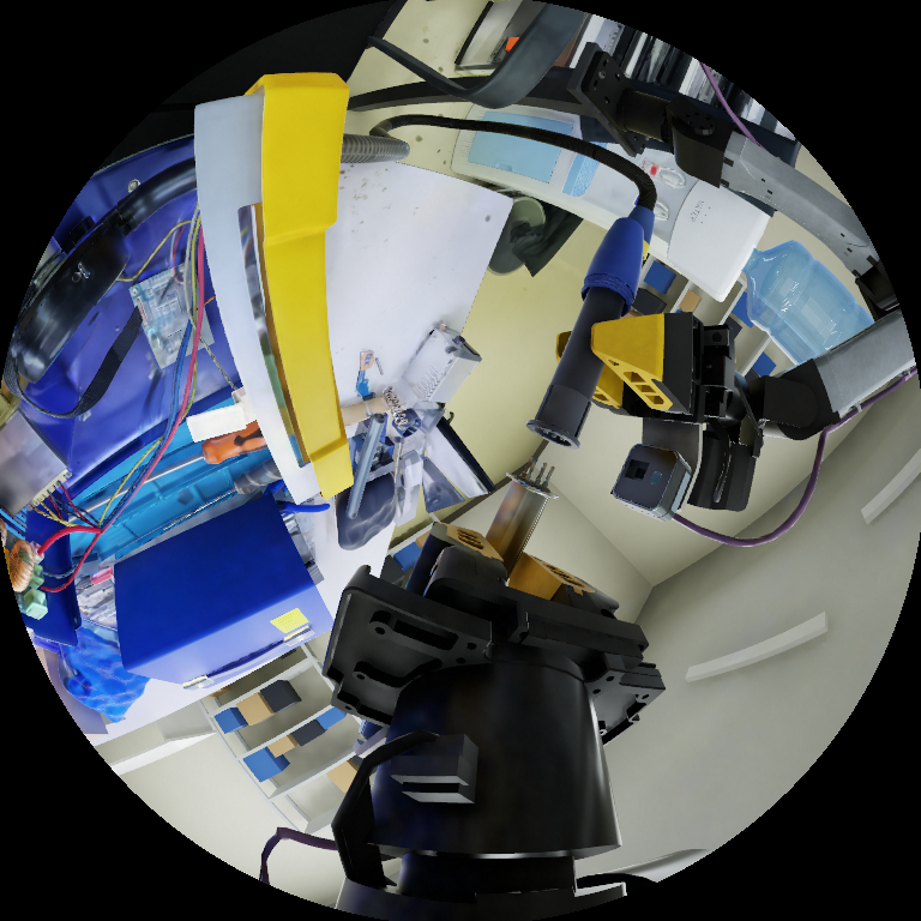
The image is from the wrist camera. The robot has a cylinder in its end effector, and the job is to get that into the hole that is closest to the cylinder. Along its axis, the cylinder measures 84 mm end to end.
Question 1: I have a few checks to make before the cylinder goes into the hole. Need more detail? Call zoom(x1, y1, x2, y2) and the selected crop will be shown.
zoom(480, 390, 650, 560)
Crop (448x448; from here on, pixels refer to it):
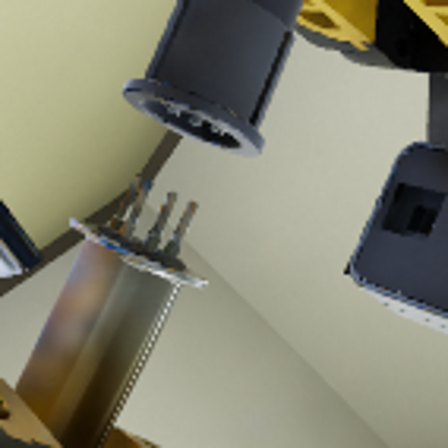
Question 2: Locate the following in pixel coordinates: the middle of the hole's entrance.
[191, 124]
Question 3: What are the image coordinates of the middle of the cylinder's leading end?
[168, 188]
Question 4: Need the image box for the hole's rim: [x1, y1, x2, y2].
[142, 100, 240, 148]
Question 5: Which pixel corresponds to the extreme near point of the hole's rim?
[195, 115]
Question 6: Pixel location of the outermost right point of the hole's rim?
[240, 147]
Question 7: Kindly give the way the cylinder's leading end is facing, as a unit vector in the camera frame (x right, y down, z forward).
[0.41, -0.91, -0.09]
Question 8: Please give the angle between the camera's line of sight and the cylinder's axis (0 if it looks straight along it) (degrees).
89.0 degrees
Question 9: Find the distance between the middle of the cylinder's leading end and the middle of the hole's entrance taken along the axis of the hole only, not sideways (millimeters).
14 mm
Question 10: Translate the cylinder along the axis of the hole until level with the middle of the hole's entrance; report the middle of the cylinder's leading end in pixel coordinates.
[197, 122]
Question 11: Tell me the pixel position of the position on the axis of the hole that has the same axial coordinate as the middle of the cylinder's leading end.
[162, 188]
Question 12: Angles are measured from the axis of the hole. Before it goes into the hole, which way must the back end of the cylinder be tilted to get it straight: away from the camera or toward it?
The back end must be tilted 4.8° toward the camera.
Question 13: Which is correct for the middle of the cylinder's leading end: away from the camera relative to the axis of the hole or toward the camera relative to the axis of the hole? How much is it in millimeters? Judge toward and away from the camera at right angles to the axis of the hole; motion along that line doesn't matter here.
Can't tell exactly from this view: probably between 11 mm toward and 3 mm away. I'd look again from closer, or from another side.
